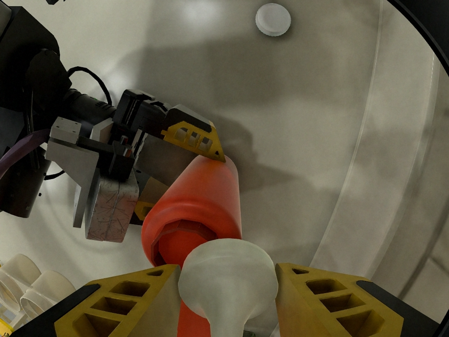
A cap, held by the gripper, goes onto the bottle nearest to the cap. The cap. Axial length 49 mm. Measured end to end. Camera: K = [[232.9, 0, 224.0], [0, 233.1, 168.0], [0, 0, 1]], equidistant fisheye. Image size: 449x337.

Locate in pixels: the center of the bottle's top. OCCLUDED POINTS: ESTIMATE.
(185, 260)
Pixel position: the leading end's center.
(228, 274)
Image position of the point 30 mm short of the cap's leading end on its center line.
(226, 329)
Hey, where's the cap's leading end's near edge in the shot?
(237, 237)
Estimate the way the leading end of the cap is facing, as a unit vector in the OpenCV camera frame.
[0.03, -0.26, 0.97]
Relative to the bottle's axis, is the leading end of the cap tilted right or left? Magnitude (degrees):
0°
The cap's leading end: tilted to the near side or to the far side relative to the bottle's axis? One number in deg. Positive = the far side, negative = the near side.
-1
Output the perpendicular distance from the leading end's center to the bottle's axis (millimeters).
20.4 mm
